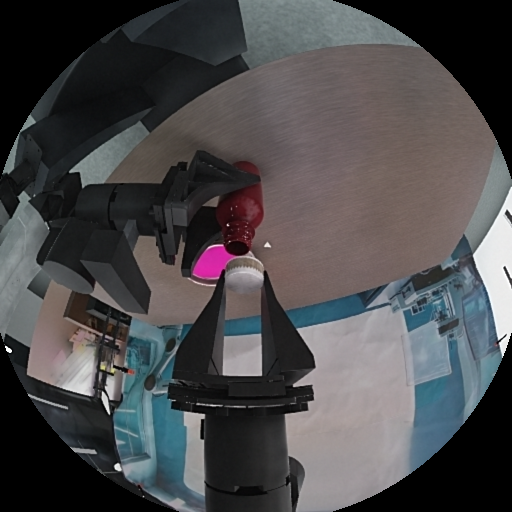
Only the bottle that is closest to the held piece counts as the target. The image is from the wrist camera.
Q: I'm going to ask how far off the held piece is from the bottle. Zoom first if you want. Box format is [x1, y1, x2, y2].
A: [200, 220, 300, 320]
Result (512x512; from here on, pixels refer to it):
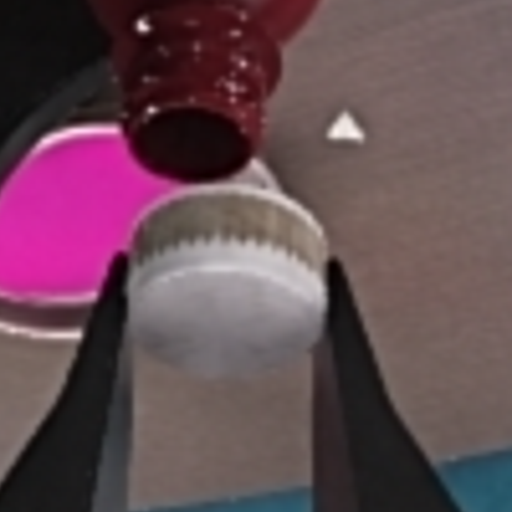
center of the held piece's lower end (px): [227, 248]
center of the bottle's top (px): [190, 146]
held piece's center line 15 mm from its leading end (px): [223, 329]
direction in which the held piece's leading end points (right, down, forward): [-0.01, -0.74, 0.68]
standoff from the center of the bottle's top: 28.5 mm
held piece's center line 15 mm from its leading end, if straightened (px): [225, 334]
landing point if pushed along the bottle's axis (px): [231, 110]
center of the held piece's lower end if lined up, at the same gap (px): [183, 281]
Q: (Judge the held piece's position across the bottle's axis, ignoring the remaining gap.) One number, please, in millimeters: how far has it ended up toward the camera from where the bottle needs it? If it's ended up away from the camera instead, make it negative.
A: +10.5 mm
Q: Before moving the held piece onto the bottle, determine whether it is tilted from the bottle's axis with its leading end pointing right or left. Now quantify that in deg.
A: right, 1 degree
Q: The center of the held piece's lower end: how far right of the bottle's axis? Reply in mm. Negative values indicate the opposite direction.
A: +6.8
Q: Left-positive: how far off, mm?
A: -6.8 mm
